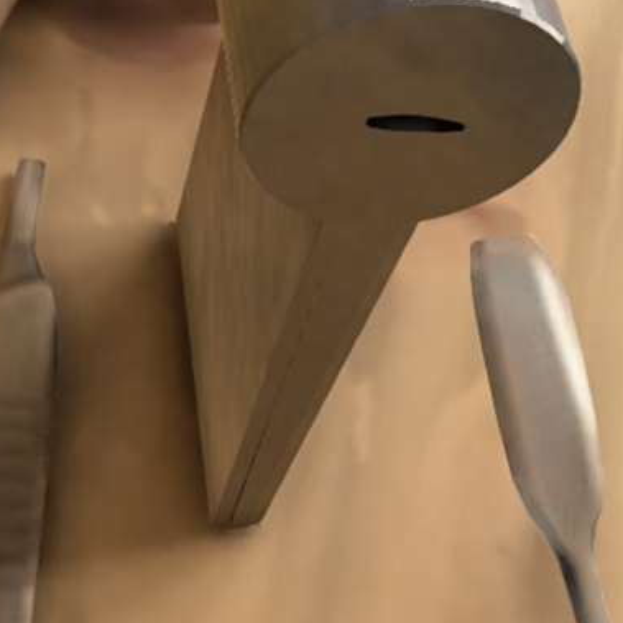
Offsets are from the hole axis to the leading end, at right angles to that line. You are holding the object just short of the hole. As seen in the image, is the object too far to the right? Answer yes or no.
Yes
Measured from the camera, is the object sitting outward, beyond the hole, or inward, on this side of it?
Inward
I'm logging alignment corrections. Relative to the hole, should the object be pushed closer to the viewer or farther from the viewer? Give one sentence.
It should be pushed farther from the viewer.
